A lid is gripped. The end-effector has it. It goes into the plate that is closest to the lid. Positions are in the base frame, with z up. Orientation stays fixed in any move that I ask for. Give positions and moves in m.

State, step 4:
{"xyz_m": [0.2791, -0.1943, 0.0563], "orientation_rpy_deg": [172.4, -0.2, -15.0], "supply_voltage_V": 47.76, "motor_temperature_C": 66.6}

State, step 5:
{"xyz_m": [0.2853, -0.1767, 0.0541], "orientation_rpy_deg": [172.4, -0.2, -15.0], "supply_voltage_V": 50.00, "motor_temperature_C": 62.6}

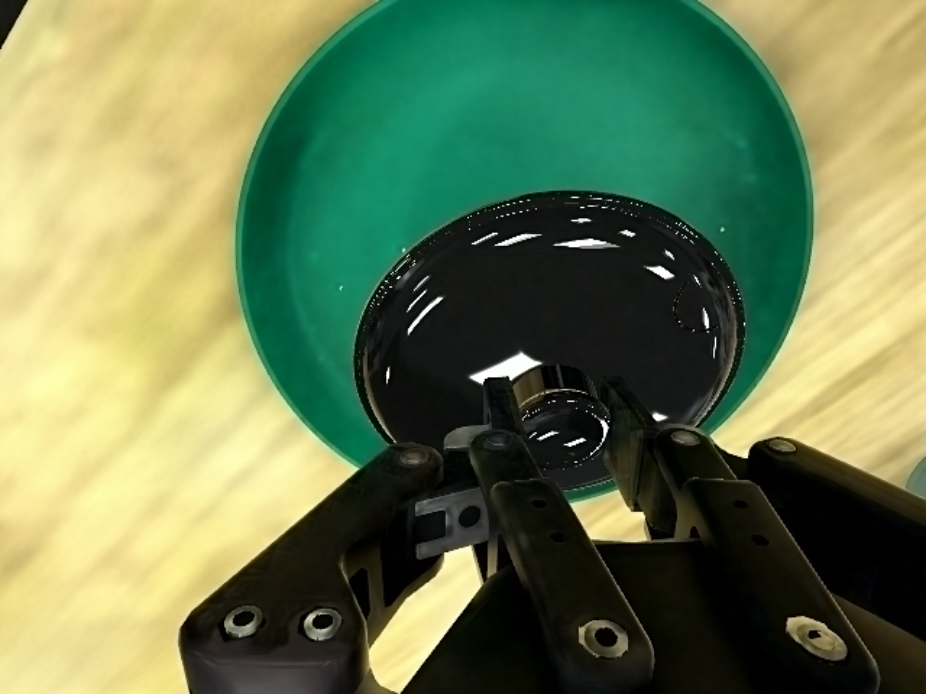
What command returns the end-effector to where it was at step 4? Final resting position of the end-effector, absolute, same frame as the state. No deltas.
[0.2791, -0.1943, 0.0563]
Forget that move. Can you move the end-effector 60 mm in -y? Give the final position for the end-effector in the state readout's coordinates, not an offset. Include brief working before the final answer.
Now at [0.2853, -0.1767, 0.0541]
Move by [0.0000, -0.0600, 0.0000]
x: 0.2853 + 0.0000 = 0.2853
y: -0.1767 - 0.0600 = -0.2367
z: 0.0541 + 0.0000 = 0.0541
=> [0.2853, -0.2367, 0.0541]
